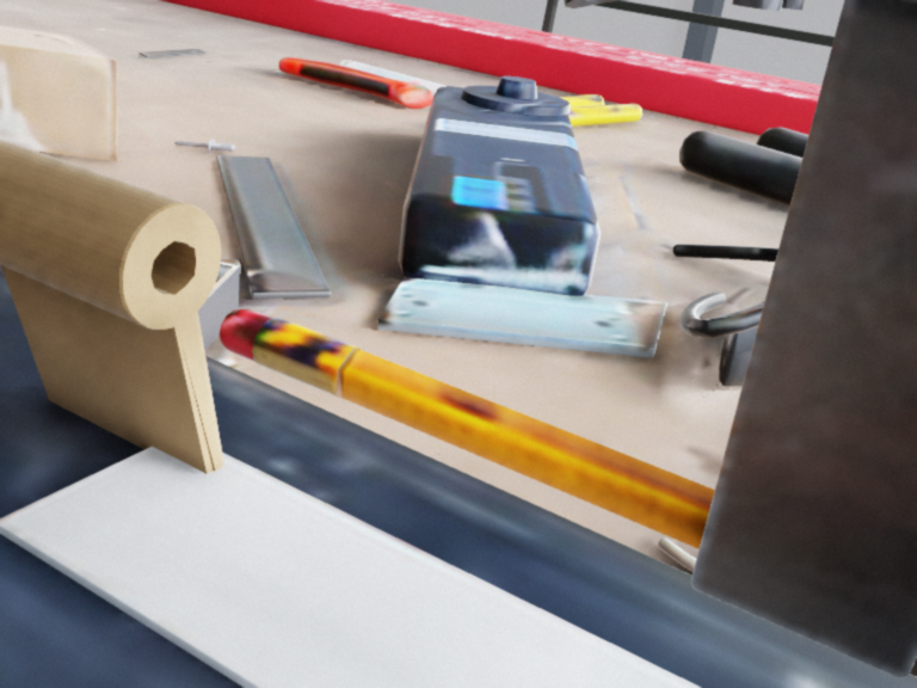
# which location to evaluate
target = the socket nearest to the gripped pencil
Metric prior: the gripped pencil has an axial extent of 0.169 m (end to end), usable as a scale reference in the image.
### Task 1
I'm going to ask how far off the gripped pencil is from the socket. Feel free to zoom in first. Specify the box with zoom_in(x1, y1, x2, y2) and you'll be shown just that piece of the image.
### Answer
zoom_in(70, 70, 400, 400)
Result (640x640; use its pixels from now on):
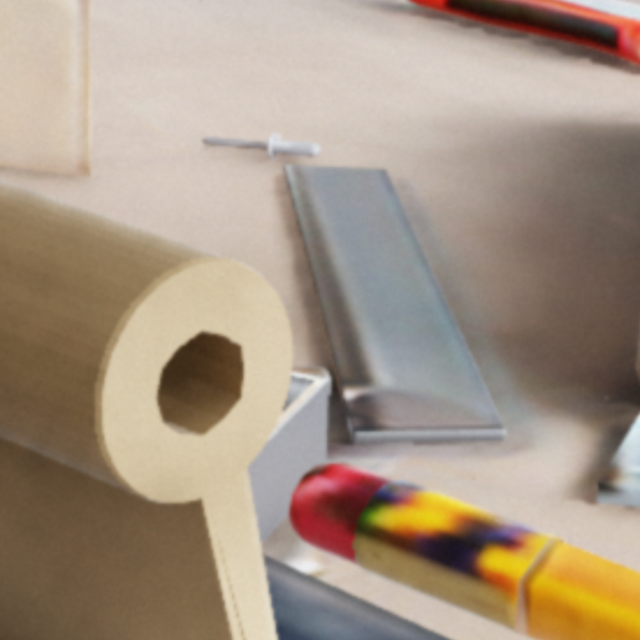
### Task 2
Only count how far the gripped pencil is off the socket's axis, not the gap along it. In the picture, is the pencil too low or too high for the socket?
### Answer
It's too low in the picture.
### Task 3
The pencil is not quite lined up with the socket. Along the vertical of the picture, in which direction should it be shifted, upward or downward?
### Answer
Upward
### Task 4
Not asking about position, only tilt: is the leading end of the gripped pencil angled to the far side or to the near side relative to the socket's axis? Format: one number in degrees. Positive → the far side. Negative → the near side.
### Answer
-1.4
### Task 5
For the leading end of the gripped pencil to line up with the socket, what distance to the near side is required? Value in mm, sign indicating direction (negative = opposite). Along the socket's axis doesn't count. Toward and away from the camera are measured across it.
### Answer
3.6
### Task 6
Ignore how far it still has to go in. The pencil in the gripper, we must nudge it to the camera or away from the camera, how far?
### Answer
To the camera, 3.6 mm.
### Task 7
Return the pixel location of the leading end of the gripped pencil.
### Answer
[314, 498]
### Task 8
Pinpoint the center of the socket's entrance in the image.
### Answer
[202, 383]
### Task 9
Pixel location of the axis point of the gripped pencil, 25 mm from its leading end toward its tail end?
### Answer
[566, 599]
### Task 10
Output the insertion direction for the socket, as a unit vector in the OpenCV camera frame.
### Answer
[-0.85, -0.31, 0.43]
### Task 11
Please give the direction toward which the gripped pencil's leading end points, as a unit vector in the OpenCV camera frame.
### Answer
[-0.86, -0.31, 0.41]
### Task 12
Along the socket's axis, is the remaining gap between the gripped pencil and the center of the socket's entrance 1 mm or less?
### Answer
no
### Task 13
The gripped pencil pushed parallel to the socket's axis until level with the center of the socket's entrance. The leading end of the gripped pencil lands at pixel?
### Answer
[206, 453]
